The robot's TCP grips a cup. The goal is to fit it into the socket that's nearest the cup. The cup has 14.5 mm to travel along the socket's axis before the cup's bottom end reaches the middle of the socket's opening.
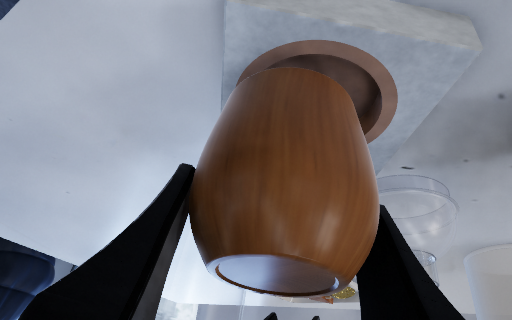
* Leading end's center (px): (288, 119)
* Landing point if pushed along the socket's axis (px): (291, 99)
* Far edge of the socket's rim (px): (306, 150)
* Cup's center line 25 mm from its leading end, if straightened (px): (284, 158)

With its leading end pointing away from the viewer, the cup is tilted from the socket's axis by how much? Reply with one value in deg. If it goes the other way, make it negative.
1
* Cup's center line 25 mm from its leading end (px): (285, 157)
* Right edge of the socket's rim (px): (379, 115)
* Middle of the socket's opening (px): (311, 110)

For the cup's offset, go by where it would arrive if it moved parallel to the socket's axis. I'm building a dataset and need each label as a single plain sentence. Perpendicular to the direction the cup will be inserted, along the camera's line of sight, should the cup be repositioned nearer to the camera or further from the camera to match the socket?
It should be repositioned further from the camera.

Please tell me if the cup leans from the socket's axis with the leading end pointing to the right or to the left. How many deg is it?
2° left

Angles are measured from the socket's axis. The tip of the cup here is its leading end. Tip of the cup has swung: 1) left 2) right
1
